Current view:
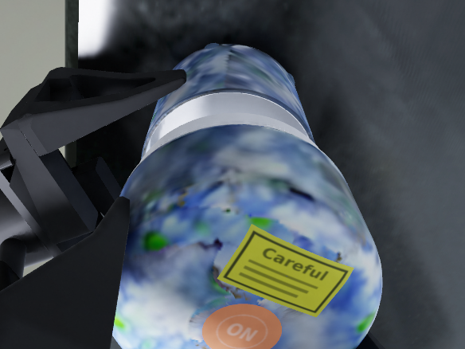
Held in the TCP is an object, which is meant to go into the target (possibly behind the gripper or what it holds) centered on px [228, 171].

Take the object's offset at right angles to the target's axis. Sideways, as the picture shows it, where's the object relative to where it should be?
Too far right
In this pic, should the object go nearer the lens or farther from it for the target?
Farther
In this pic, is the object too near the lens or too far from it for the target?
Too near
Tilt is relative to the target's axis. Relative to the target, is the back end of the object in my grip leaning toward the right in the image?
Yes
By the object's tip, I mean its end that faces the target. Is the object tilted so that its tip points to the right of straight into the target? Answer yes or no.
no
